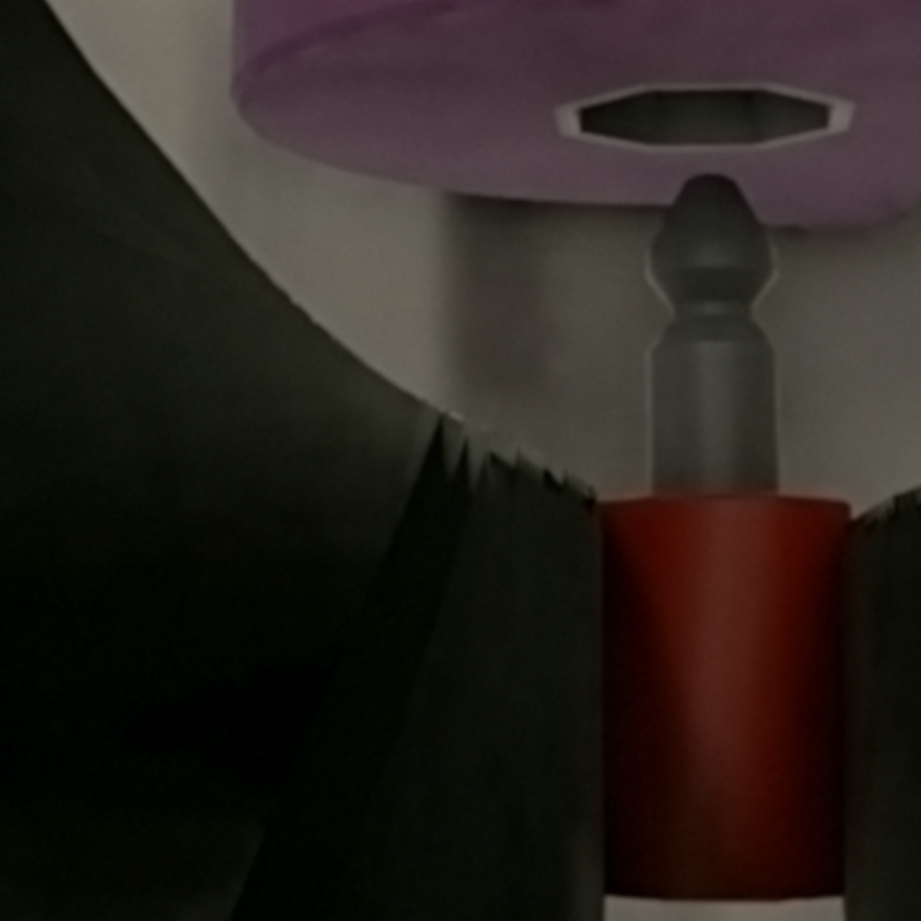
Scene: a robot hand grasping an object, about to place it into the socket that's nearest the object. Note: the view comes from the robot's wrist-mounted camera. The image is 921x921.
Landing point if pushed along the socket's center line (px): [708, 99]

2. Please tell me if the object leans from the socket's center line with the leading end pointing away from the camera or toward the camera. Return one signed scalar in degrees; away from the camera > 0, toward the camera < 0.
+1
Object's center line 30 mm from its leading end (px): [719, 853]
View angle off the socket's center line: 77°

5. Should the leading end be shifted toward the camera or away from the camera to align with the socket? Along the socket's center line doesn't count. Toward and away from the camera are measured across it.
Away

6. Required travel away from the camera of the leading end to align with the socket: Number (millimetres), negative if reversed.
+4
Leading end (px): [710, 177]
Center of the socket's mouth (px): [703, 119]
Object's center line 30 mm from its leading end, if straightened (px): [723, 851]
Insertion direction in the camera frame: [0.00, -0.97, 0.25]

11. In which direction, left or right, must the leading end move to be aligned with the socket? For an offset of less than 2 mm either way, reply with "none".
none
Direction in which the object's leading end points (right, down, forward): [0.00, -0.96, 0.27]
